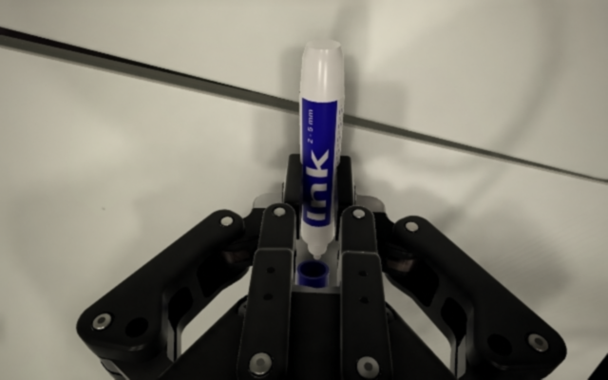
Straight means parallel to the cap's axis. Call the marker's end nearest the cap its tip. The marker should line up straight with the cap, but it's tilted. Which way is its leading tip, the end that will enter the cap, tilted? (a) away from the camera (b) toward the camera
a
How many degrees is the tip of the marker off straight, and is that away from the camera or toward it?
16°, away from the camera
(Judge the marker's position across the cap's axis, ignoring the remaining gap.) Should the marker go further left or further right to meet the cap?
left
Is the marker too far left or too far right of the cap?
right
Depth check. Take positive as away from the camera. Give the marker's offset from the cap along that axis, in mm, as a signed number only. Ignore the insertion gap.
+2.5
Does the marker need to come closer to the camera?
Yes.
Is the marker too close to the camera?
No.
